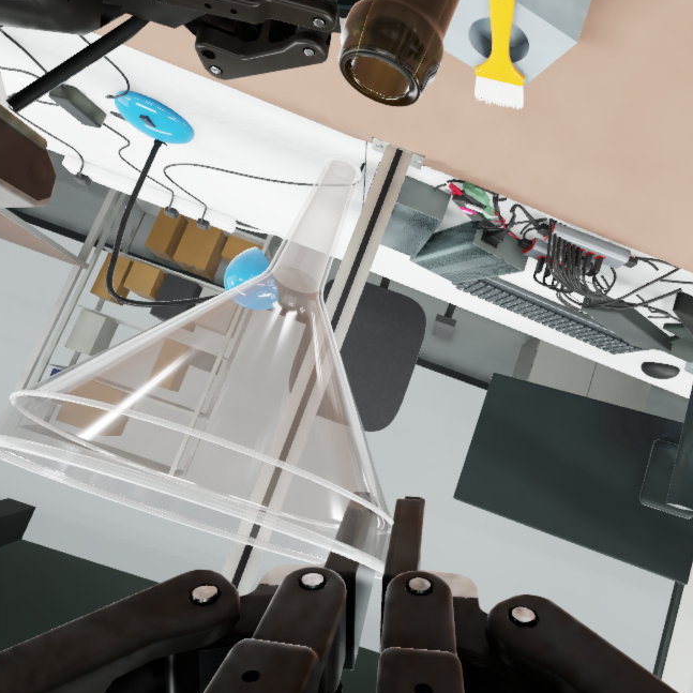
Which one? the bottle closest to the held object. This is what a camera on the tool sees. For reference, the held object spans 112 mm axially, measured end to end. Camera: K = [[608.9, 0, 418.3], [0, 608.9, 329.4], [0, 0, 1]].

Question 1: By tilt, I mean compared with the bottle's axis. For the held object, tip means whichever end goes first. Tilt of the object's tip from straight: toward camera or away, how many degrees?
Away, 14°
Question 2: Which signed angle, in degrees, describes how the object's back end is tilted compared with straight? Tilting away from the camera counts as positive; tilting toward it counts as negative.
-14°
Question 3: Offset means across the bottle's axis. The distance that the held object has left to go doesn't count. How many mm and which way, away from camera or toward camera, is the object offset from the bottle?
3.0 mm away from the camera.
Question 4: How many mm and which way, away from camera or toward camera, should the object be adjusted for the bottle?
3.0 mm toward the camera.
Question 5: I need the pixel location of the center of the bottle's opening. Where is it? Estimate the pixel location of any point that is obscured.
[379, 79]
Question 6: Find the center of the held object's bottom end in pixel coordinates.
[343, 167]
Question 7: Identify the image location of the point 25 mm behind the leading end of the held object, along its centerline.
[316, 230]
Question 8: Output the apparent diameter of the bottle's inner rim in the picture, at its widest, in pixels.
64 px
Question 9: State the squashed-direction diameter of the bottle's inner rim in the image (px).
34 px
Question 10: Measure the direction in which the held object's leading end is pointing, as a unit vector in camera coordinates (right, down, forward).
[0.27, -0.86, 0.42]
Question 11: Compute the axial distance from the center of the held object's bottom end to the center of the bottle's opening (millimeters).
31.3 mm
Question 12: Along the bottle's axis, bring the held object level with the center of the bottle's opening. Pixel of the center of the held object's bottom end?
[377, 83]
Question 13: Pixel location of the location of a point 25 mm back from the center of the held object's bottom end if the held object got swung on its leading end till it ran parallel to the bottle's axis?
[315, 238]
